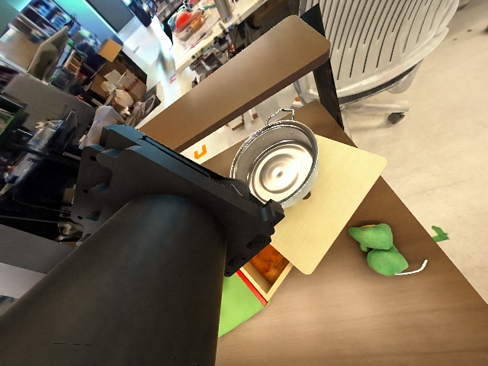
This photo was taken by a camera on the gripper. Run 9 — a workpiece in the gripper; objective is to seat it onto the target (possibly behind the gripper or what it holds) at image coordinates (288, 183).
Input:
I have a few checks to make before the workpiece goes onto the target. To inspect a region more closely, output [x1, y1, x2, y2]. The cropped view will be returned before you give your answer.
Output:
[130, 30, 420, 320]
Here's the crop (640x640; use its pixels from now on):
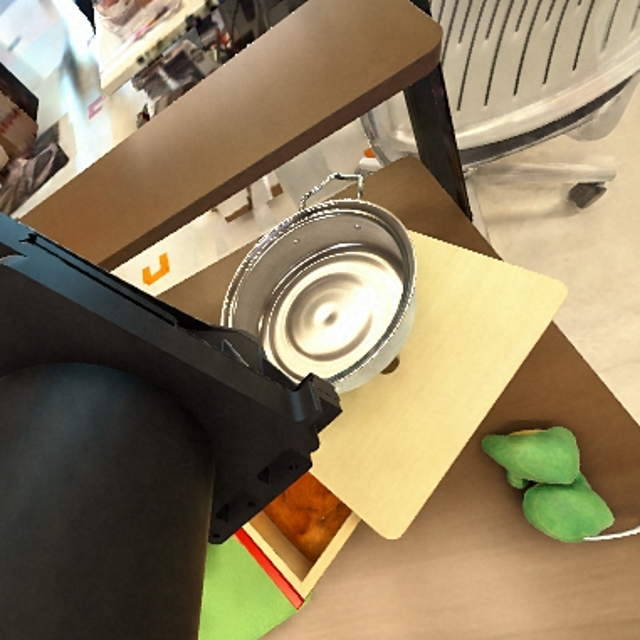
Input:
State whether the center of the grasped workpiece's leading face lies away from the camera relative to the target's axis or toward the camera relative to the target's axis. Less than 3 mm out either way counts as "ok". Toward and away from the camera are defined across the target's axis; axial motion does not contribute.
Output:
away
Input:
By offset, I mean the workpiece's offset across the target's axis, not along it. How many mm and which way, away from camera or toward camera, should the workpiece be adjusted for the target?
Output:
6.7 mm toward the camera.
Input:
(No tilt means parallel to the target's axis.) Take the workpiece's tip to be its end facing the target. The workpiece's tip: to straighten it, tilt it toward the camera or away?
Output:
Away, by 10°.
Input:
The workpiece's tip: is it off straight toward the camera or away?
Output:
Toward, by 10°.
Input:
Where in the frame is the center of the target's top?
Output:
x=350, y=337
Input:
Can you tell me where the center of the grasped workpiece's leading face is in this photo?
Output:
x=327, y=316
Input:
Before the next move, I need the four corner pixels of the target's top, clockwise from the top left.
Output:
x=322, y=200, x=577, y=285, x=394, y=547, x=198, y=373
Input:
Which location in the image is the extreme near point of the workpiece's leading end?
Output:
x=358, y=386
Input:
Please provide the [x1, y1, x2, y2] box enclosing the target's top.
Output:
[198, 200, 577, 547]
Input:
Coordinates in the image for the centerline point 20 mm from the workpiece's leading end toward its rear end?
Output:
x=309, y=299
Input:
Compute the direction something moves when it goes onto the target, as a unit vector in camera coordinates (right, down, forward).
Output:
[0.41, 0.31, 0.86]
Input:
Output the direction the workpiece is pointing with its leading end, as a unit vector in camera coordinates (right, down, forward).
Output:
[0.61, 0.37, 0.71]
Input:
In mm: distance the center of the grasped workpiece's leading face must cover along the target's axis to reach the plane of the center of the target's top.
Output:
Hard to tell at this size: about 8 to 29 mm. A closer look would settle it.
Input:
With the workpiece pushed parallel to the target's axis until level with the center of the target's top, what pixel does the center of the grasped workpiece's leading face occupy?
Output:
x=336, y=332
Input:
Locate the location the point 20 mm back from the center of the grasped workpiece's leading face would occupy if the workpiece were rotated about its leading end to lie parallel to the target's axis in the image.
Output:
x=319, y=301
